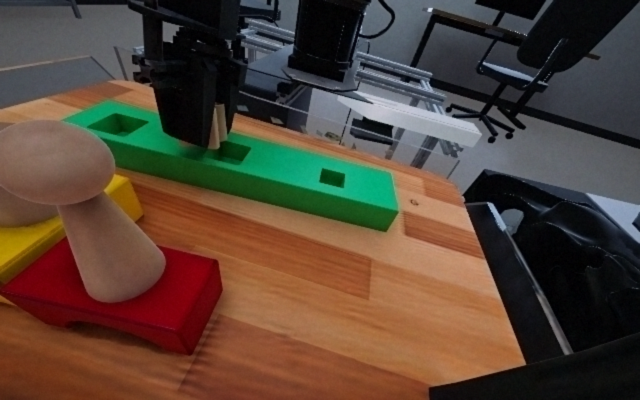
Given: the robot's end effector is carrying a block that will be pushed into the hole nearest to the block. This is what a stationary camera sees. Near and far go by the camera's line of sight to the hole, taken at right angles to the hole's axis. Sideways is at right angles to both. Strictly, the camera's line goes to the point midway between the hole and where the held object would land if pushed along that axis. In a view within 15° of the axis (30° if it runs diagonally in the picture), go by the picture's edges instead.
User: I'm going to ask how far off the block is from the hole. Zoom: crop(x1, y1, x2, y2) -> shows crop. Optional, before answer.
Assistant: crop(130, 60, 280, 210)
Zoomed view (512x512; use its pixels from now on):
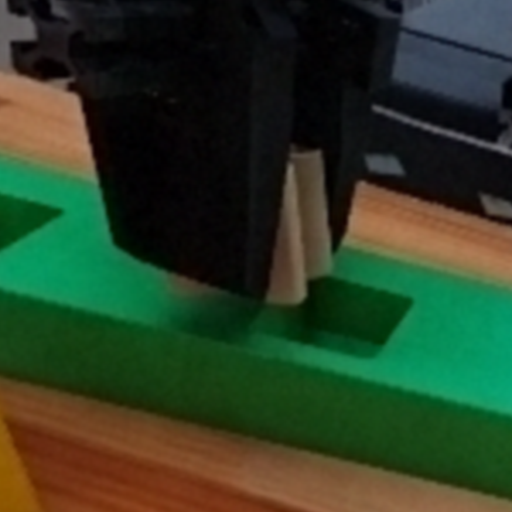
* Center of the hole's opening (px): (335, 312)
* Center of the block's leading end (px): (255, 280)
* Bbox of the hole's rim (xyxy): [243, 269, 417, 361]
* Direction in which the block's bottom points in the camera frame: [-0.13, 0.84, 0.52]
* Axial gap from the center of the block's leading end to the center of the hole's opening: 5 mm
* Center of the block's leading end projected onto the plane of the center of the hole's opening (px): (258, 300)
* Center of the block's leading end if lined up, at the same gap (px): (334, 292)

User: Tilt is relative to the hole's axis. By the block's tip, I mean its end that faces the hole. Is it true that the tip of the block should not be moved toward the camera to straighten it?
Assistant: Yes

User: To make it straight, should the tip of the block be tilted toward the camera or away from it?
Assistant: The tip should be tilted 12° away from the camera.

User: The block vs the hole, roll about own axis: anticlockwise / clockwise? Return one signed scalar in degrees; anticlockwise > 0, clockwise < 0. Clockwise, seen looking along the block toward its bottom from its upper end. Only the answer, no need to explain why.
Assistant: 8

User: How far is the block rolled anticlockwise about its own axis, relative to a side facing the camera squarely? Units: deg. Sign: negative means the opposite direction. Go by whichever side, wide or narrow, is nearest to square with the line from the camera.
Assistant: -22
